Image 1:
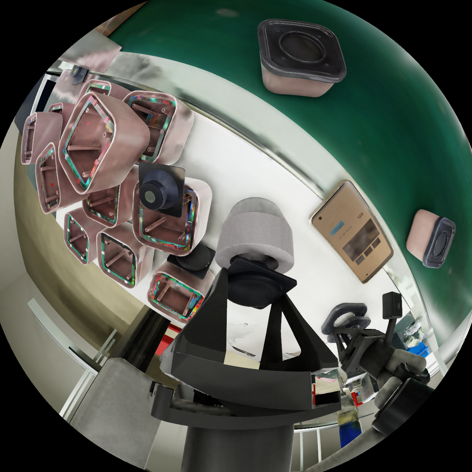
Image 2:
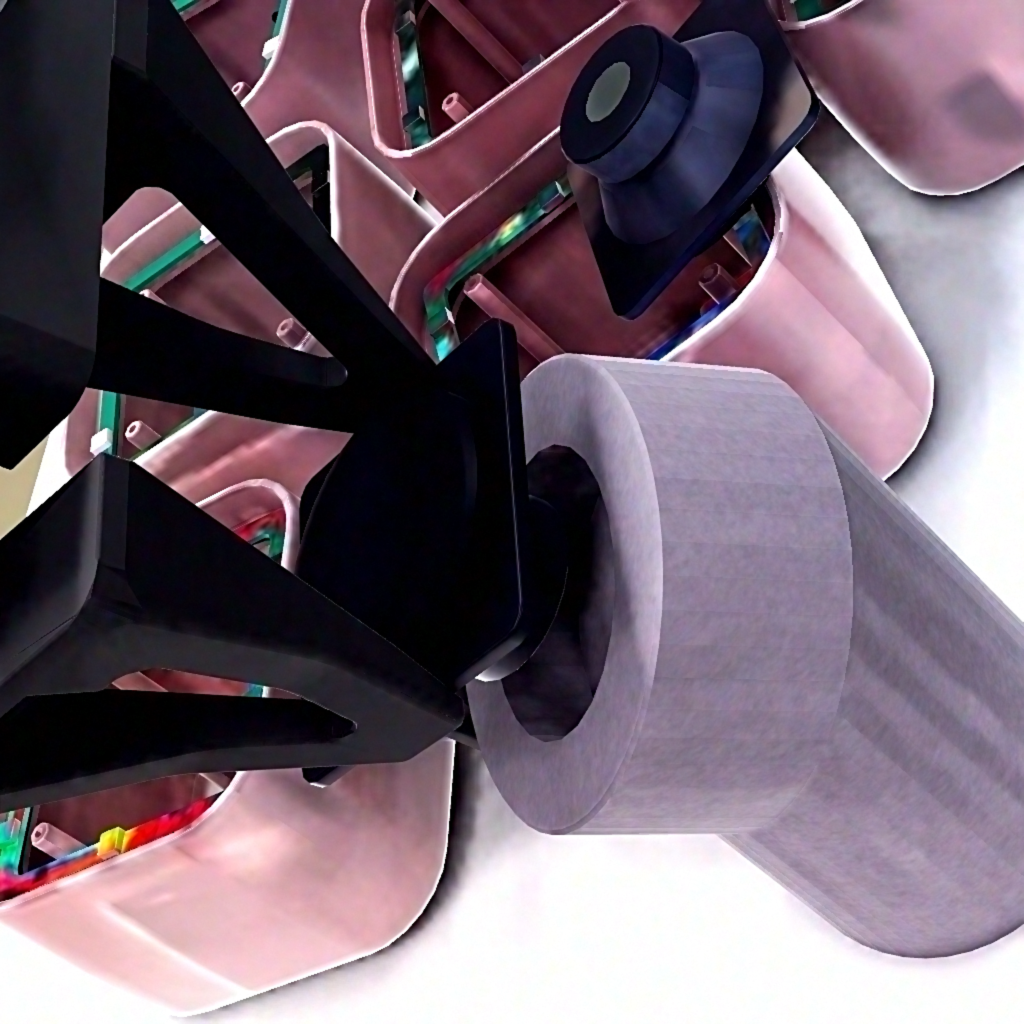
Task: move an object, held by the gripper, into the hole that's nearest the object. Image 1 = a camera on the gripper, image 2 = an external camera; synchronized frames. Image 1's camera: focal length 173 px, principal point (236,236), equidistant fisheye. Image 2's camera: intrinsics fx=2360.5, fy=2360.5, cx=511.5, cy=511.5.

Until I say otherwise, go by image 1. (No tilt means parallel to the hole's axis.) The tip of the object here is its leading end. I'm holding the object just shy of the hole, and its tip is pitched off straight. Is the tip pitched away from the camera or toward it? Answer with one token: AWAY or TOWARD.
AWAY

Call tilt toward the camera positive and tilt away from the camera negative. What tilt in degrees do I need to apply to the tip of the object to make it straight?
+18°
